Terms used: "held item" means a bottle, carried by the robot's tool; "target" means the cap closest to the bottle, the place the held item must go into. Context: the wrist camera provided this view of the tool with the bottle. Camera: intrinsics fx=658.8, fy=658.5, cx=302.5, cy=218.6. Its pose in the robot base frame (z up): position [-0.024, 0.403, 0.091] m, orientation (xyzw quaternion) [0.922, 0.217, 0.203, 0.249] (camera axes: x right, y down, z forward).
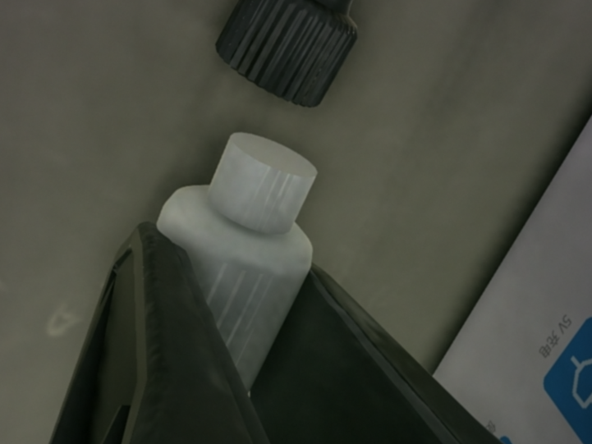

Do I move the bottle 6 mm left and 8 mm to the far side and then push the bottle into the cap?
Not yet. Swing the bottle's tail end 6.3° left and 3.1° to the far side, pivoting on its leading end. Then make that move, and push it straight in.

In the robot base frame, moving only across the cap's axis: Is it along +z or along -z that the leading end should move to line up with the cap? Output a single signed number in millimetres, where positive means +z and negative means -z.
-10

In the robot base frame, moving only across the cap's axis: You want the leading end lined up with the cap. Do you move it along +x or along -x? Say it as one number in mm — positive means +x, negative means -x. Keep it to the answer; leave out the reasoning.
-2

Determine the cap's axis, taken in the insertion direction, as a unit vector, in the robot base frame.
[0.00, 1.00, 0.00]

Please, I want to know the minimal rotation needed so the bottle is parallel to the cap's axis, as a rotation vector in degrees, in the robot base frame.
[5, 0, -5]

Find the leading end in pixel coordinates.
(274, 154)

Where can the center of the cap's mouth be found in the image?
(267, 76)

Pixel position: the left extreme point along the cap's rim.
(224, 51)

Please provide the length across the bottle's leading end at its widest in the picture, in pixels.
94 px

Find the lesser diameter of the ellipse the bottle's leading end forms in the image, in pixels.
24 px

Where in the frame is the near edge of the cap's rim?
(259, 86)

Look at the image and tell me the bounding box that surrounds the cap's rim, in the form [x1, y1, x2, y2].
[223, 50, 308, 103]

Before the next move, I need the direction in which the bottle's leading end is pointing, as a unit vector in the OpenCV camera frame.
[0.41, -0.85, -0.33]

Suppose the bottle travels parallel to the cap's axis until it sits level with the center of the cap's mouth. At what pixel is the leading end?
(299, 113)
